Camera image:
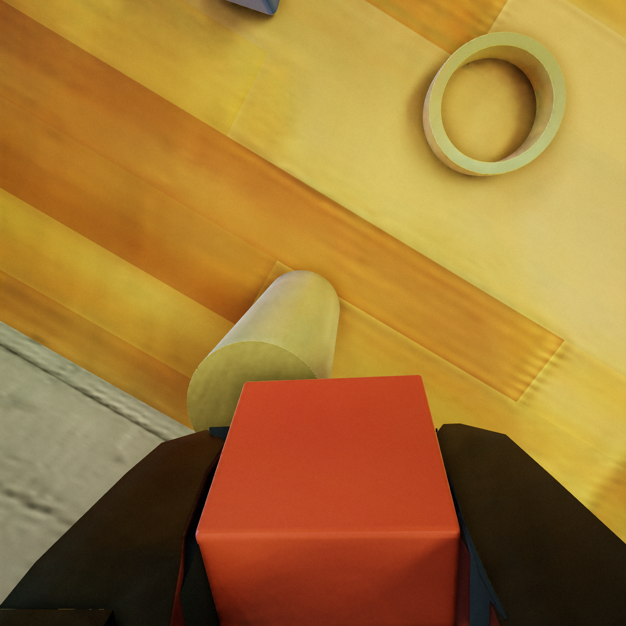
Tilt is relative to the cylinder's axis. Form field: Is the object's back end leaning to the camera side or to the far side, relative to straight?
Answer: The back end leans 11° to the far side.

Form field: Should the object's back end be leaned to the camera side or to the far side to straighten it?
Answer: The back end should be leaned 11° to the camera side.

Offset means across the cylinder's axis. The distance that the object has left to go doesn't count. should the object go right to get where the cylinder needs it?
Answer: no

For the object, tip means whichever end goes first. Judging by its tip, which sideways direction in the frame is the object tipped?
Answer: Left
